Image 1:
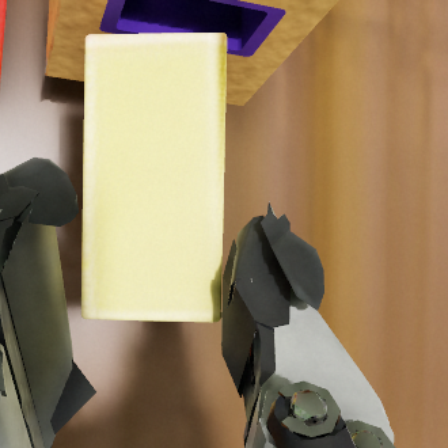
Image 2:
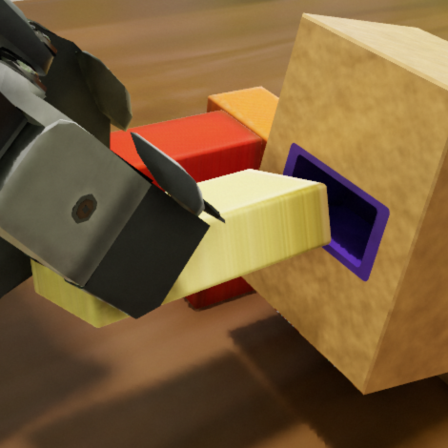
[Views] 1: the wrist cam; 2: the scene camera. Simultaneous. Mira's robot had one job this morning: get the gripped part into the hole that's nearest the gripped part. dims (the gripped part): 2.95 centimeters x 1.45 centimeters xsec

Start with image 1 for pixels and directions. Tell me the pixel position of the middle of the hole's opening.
(190, 20)
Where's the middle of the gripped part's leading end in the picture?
(157, 45)
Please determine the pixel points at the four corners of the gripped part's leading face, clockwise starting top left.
(84, 32), (227, 30), (223, 56), (95, 58)
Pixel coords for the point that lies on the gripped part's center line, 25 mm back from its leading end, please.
(155, 160)
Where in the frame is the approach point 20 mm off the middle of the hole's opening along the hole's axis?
(188, 106)
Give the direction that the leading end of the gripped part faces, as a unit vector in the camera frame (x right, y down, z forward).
[0.02, -1.00, -0.03]
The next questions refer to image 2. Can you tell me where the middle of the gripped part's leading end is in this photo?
(289, 203)
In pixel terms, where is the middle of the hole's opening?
(327, 208)
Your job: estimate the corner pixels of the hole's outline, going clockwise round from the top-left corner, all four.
(298, 153), (378, 209), (359, 269), (282, 207)
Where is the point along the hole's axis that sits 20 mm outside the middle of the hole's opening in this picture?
(261, 213)
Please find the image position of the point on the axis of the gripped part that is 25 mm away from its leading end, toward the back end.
(204, 230)
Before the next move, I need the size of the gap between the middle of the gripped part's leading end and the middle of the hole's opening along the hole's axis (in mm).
5.9 mm
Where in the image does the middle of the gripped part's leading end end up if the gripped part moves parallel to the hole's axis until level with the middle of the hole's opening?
(308, 202)
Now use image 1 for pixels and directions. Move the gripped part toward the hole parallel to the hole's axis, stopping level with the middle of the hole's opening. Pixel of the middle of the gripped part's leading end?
(157, 20)
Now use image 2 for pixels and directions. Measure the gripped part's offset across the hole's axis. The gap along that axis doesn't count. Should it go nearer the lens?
Yes
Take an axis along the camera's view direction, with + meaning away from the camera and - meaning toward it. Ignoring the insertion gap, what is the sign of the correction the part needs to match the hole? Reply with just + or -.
-
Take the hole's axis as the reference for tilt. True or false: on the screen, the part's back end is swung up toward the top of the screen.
False
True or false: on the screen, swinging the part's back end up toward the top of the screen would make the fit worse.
False
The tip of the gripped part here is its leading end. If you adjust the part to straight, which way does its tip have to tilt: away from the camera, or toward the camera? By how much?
Away from the camera, 3 degrees
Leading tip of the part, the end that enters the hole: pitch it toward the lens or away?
Away
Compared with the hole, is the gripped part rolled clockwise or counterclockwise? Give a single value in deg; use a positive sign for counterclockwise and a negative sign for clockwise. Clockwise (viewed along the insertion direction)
+19
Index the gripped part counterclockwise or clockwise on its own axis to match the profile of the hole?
clockwise
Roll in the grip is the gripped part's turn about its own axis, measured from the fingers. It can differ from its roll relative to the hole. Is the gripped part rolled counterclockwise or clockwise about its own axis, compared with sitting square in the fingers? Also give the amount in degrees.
counterclockwise, 3°
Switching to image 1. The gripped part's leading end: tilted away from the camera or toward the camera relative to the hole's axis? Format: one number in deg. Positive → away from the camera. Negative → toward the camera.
-11
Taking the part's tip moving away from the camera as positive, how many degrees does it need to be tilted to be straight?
11°
